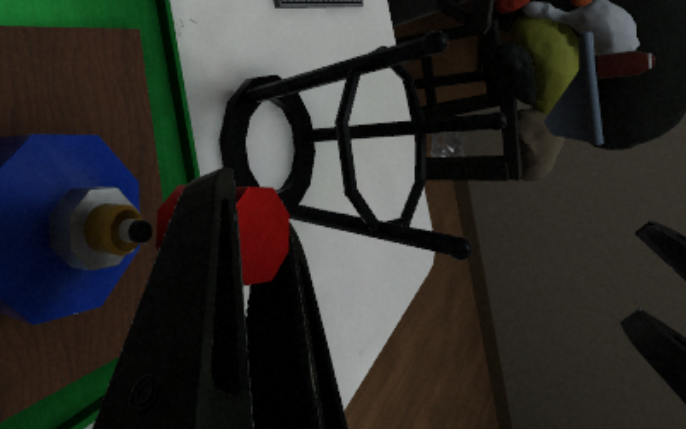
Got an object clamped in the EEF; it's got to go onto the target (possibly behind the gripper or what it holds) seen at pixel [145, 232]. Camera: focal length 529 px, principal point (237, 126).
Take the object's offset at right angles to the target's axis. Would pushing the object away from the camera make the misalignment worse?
Yes

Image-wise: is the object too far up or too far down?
Too far up

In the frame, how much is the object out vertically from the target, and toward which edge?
3 mm, toward the top edge
